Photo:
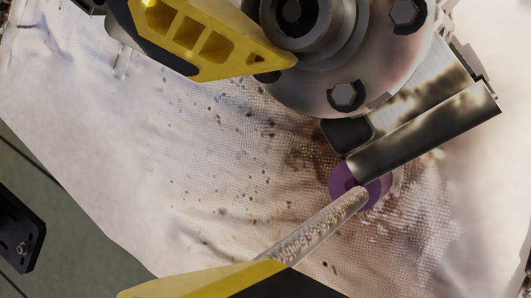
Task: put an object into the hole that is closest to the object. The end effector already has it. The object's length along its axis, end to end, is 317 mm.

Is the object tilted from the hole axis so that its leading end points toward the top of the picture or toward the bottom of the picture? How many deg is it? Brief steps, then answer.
Leading end at (360, 194)
50 mm back along its center line: (332, 217)
If it were straight, that would be at (335, 212)
The difference has a component of 4.9 px toward the bottom of the picture
At about 1.97 px/mm, that's 4.9 / 1.97 = 2.5 mm
Its back end leans asin(2.5 / 50) = 3° that way, so its leading end points toward the top of the picture
=> 3° up
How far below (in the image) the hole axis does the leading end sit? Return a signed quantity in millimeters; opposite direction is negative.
0.5
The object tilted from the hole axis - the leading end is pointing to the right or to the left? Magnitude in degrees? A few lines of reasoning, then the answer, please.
Leading end at (360, 194)
50 mm back along its center line: (332, 217)
If it were straight, that would be at (335, 212)
The difference has a component of 3.2 px to the left
At about 1.96 px/mm, that's 3.2 / 1.96 = 1.6 mm
Its back end leans asin(1.6 / 50) = 2° that way, so its leading end points to the right
=> 2° right
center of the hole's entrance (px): (353, 185)
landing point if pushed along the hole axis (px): (369, 188)
